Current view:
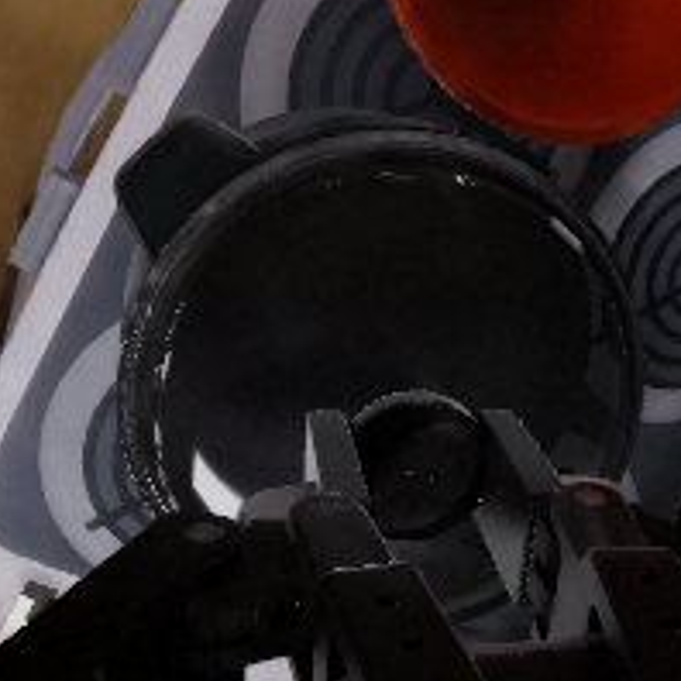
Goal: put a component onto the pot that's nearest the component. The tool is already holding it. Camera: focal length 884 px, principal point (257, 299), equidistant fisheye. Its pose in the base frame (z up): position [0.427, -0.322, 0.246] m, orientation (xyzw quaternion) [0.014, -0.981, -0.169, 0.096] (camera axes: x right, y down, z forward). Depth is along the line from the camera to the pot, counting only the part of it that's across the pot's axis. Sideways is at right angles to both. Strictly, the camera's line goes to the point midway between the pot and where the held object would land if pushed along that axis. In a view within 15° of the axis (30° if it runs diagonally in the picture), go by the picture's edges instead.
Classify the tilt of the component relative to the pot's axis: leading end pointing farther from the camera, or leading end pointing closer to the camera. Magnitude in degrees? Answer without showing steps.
Farther, 10.1°
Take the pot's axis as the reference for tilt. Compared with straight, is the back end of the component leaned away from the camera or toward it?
Toward the camera
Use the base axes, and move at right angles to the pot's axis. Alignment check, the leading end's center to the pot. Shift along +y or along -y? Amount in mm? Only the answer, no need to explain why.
+y, 0.9 mm
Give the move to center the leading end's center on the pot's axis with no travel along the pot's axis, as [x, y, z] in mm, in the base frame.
[-1.0, 0.9, 0.0]
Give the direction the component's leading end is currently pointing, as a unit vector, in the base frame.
[-0.19, 0.08, -0.98]
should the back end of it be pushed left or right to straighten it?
right
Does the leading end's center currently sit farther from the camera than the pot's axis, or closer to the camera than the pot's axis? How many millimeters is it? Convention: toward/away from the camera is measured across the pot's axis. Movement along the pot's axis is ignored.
Closer, 1.3 mm
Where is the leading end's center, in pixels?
(390, 404)
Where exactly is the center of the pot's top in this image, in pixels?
(368, 373)
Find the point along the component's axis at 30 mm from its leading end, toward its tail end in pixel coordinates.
(411, 462)
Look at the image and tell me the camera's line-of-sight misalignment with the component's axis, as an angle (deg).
23.4°
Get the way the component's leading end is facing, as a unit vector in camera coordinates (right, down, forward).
[0.00, -0.26, 0.97]
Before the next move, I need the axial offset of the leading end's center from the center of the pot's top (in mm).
18.9 mm
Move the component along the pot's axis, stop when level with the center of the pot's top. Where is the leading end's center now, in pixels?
(365, 369)
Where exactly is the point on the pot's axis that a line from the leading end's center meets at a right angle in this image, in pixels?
(393, 407)
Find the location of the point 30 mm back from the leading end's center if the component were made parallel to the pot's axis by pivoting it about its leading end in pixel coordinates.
(438, 471)
